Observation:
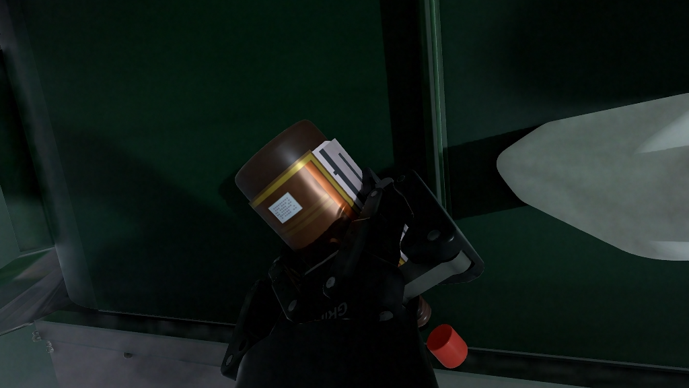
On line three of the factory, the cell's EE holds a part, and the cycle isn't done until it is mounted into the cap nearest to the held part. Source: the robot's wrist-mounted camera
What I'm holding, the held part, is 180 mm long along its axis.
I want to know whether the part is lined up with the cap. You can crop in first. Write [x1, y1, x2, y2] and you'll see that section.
[390, 280, 490, 380]
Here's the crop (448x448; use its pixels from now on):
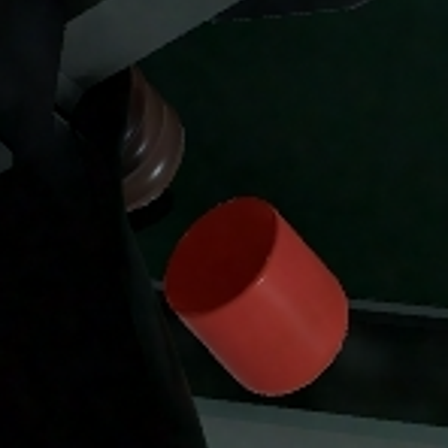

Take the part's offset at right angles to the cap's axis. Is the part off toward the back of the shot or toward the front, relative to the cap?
Toward the front

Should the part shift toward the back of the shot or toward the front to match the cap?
Toward the back

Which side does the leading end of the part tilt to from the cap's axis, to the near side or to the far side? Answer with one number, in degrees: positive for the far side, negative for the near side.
14

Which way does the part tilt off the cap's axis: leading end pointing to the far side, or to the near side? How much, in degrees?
far side, 14°
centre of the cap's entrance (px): (219, 253)
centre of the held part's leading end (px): (132, 159)
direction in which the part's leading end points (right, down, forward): [0.64, 0.74, 0.19]
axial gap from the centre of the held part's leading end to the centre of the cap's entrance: 28.3 mm
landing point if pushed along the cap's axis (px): (237, 276)
